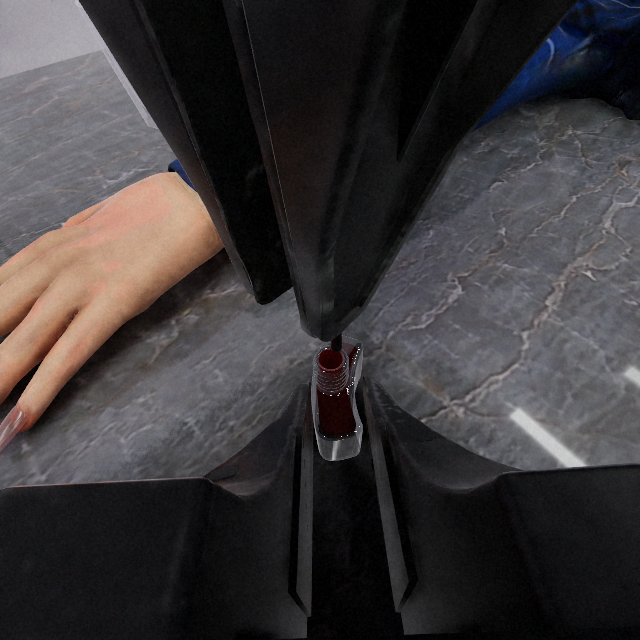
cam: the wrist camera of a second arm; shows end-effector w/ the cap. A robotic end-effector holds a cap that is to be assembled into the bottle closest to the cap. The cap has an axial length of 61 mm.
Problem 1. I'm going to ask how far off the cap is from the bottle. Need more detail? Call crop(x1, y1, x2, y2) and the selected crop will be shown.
crop(280, 310, 380, 410)
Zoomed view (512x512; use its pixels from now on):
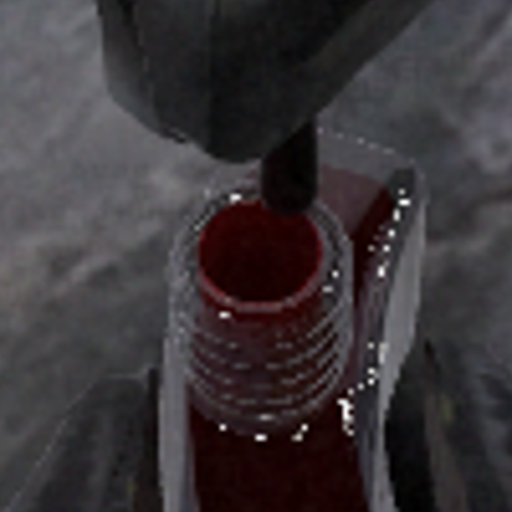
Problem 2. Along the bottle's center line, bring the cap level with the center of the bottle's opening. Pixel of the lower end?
(289, 213)
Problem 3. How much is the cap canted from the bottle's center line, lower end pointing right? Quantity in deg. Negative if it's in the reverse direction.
-4
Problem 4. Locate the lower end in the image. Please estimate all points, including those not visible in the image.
(287, 198)
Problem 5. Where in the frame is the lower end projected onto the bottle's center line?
(257, 234)
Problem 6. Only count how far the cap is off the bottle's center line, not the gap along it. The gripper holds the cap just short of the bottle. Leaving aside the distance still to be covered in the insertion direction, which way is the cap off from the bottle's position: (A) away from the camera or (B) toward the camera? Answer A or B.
A
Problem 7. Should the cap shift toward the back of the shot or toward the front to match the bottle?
Toward the front
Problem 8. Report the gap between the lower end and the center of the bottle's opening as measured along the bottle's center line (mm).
2 mm
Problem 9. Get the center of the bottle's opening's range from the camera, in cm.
12.2 cm
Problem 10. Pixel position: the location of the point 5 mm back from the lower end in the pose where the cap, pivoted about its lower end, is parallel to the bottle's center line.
(284, 154)
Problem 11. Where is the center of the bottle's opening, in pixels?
(259, 250)
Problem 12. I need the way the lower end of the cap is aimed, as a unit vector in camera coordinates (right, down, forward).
[0.01, 0.63, 0.78]
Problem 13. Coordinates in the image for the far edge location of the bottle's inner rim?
(254, 200)
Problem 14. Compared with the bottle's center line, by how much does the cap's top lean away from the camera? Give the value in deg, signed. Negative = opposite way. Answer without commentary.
2
